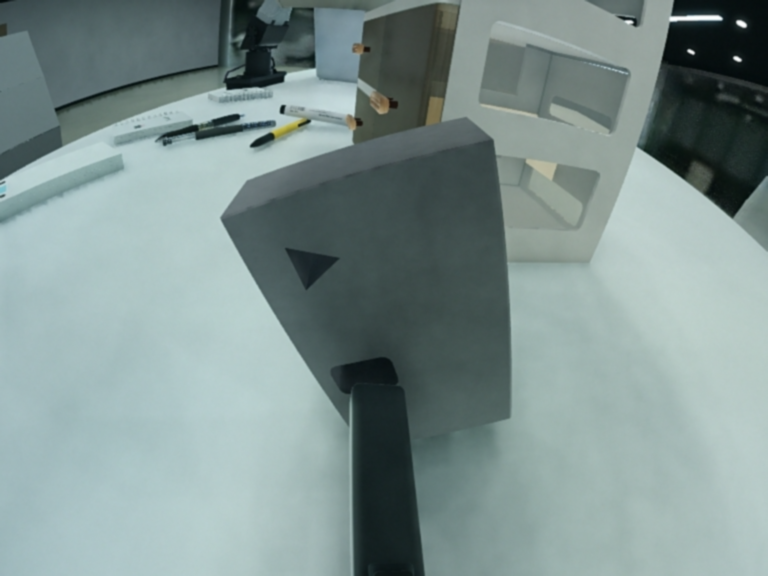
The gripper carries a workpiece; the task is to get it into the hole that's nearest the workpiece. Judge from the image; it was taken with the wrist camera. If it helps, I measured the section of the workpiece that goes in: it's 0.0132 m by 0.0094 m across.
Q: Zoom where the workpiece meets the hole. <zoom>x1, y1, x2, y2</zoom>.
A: <zoom>190, 276, 490, 576</zoom>
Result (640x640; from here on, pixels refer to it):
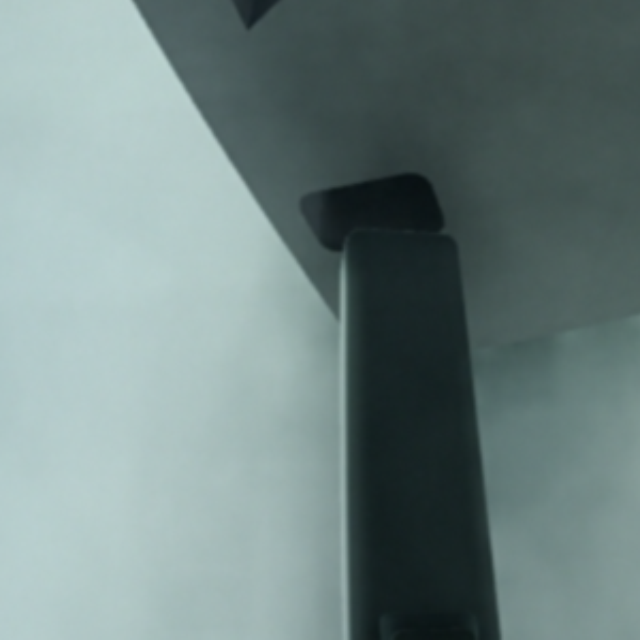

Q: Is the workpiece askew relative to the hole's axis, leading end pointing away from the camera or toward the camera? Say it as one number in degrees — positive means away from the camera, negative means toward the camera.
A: 1

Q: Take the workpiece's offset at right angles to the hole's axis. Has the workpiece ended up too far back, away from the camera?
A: Yes

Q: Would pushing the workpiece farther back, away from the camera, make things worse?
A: Yes

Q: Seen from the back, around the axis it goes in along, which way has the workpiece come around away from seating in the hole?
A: Clockwise

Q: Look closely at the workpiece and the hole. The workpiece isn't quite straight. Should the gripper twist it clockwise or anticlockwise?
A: anticlockwise

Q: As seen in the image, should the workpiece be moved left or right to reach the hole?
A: Left

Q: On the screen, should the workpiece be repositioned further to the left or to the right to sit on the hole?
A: It should be repositioned further to the left.

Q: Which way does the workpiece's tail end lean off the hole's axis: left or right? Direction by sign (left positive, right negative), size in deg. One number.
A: 0

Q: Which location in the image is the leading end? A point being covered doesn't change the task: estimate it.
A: (397, 246)

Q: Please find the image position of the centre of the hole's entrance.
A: (372, 215)

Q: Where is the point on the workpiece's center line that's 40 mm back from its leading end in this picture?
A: (416, 583)

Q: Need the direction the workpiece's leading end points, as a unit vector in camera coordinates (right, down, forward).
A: [-0.05, -0.60, 0.80]

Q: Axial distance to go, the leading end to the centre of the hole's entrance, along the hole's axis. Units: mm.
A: 3 mm

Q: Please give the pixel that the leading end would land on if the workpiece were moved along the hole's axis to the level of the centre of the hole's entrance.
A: (397, 224)

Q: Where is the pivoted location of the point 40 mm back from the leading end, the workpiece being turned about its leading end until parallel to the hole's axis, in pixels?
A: (412, 584)

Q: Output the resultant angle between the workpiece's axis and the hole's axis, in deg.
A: 1°
